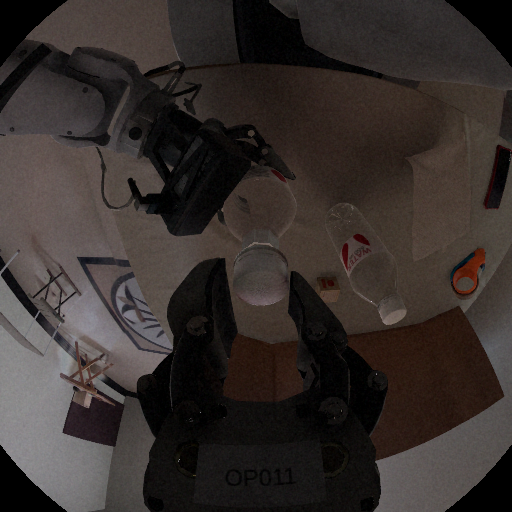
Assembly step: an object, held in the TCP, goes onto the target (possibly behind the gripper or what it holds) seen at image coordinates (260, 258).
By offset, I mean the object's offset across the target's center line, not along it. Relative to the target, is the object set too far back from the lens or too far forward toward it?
Too far forward toward the lens, 4.9 mm.
